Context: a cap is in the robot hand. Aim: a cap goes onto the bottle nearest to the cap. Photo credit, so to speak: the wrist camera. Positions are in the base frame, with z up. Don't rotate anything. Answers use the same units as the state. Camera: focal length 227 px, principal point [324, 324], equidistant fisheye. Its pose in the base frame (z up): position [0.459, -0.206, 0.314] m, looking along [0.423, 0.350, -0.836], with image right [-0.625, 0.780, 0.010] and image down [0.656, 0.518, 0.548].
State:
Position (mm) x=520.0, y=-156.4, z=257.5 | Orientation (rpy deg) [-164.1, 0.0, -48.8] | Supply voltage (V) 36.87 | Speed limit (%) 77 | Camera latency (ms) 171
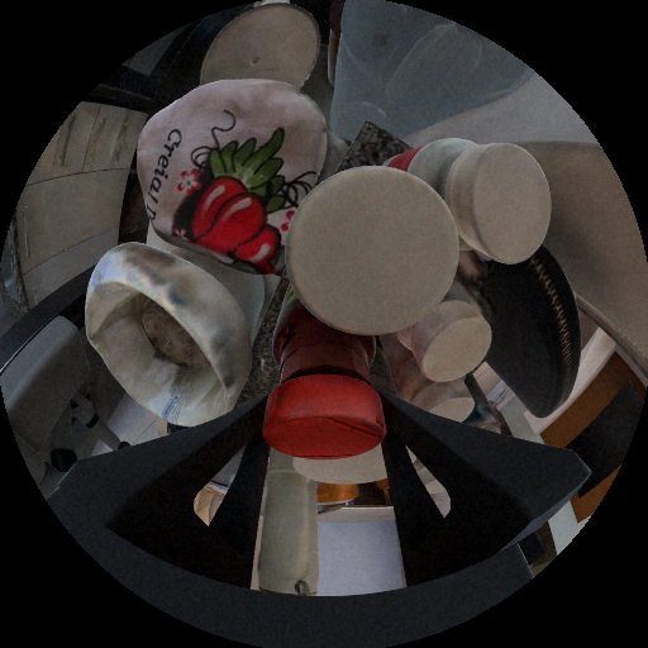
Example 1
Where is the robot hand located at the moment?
x=520.0, y=-156.4, z=257.5
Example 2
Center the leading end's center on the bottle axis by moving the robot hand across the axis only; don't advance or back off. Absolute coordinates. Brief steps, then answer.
Now at x=520.0, y=-156.4, z=257.5
Move by x=-0.4, y=0.5, z=0.0
x: 520.0 - 0.4 = 519.6
y: -156.4 + 0.5 = -155.9
z: 257.5 + 0.0 = 257.5
Answer: x=519.6, y=-155.9, z=257.5
